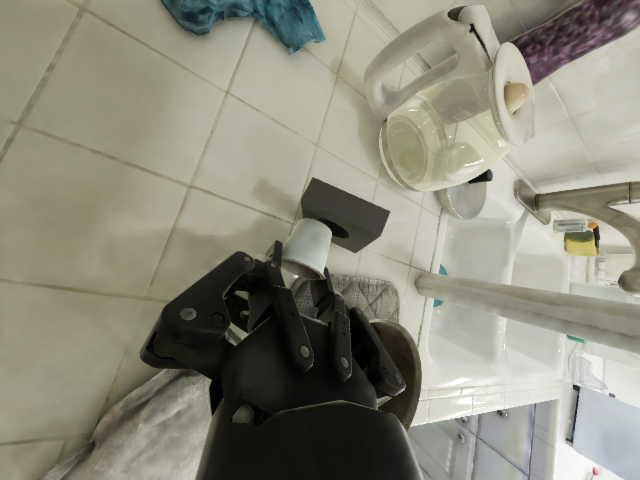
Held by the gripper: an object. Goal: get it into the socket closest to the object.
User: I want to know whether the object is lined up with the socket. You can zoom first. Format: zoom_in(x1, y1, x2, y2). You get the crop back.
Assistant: zoom_in(260, 170, 370, 280)
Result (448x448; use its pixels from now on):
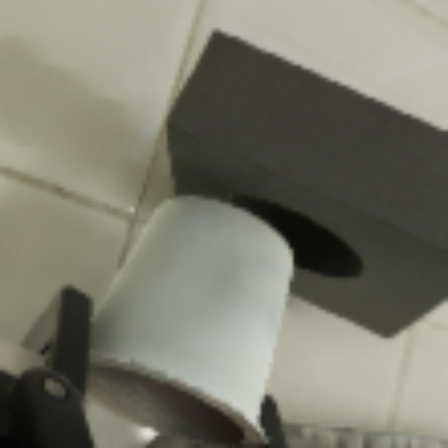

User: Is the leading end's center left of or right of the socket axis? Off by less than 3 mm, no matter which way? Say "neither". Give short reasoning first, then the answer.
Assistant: Leading end at [224, 238], socket at [286, 238]
Gap along the axis ≈ 7.2 mm
Pushed straight in, it lands at [237, 213]
Its miss has a component of 55.4 px left
Scale that way ≈ 4.06 px/mm
Offset = 55.4 / 4.06 = 13.6 mm
Answer: Left

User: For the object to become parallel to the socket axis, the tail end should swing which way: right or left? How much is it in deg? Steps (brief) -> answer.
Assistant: Leading end at [224, 238]
30 mm back along its center line: [180, 347]
If it were straight, that would be at [170, 349]
The difference has a component of 9.7 px right
At about 4.32 px/mm, that's 9.7 / 4.32 = 2.2 mm
Its tail end leans asin(2.2 / 30) = 4° that way, so its leading end points left
Answer: 4 deg left

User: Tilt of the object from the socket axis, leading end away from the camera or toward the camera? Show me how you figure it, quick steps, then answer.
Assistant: If it were straight, the object would be seen about 75° from end-on
It's seen about 63° from end-on
Its tail end leans 75 - 63 = 12° toward the camera, so its leading end points away from the camera
Answer: Away

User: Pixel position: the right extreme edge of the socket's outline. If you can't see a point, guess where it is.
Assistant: [361, 274]

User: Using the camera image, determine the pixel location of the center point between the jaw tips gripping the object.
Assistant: [151, 370]

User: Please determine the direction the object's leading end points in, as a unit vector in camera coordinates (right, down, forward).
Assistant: [0.32, -0.85, 0.42]
